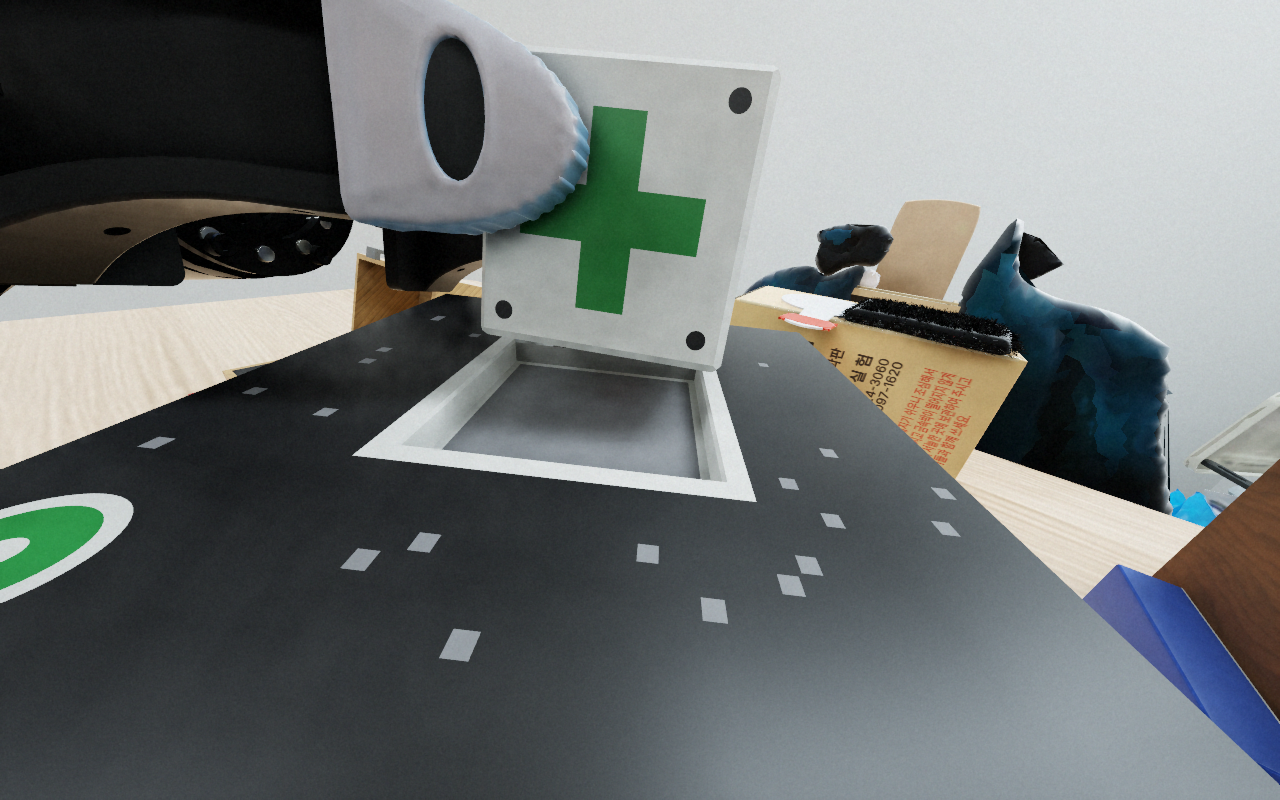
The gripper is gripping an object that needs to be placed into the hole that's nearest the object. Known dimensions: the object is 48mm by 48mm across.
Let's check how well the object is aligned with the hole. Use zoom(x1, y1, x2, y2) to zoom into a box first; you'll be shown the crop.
zoom(170, 0, 870, 700)
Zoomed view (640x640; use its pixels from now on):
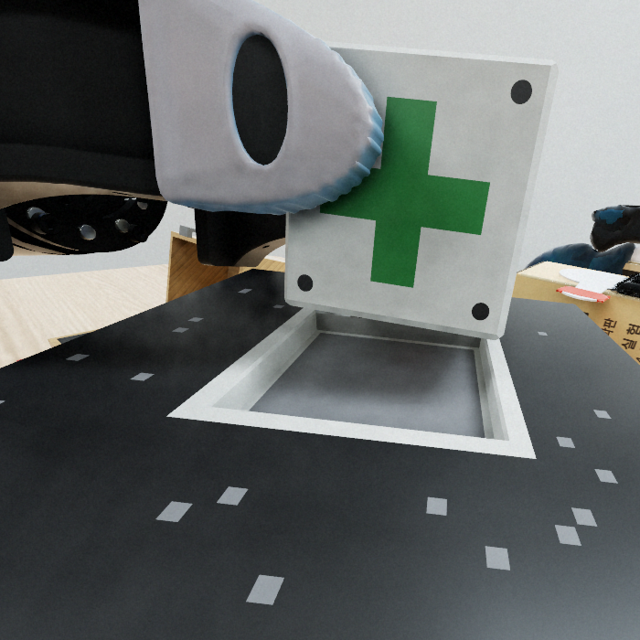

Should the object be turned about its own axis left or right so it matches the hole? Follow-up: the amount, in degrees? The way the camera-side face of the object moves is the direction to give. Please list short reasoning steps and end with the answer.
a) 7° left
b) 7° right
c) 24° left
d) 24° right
Across its lower end, its midline runs from x=328, y=296 to x=498, y=325
Matched to the hole, that would run from x=324, y=297 to x=497, y=323
So it's rolled about 7° left
=> b

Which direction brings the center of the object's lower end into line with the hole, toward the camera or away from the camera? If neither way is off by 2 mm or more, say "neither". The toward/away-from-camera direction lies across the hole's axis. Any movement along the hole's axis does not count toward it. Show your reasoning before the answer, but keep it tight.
Lower end at x=411, y=310, hole at x=383, y=356
Gap along the axis ≈ 5.0 mm
Pushed straight in, it lands at x=409, y=327
Its miss has a component of 30.3 px away from the camera
Scale that way ≈ 1.57 px/mm
Offset = 30.3 / 1.57 = 19.3 mm
=> toward

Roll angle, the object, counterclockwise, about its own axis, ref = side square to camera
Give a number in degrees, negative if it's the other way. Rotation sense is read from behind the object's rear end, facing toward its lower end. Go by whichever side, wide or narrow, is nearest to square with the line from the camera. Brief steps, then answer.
Across its lower end, its midline runs from x=328, y=296 to x=498, y=325
Square to the camera, that would run from x=322, y=298 to x=495, y=322
So it's rolled about 11° clockwise
=> -11

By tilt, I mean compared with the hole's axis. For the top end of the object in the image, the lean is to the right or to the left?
right

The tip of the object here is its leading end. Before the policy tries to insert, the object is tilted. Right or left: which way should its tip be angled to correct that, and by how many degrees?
Right, 3 degrees

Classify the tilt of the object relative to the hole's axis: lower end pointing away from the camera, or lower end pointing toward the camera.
toward

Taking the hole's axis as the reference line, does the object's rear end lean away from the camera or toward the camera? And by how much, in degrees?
away, 11°

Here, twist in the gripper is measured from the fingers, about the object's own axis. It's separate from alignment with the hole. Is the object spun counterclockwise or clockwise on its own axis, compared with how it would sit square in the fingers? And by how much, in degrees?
counterclockwise, 1°
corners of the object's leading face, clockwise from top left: x=280, y=305, x=358, y=291, x=495, y=314, x=502, y=343
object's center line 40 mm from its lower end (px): x=431, y=146
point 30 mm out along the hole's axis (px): x=389, y=215
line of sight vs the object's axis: 82°
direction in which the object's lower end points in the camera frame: [-0.14, 0.95, 0.29]
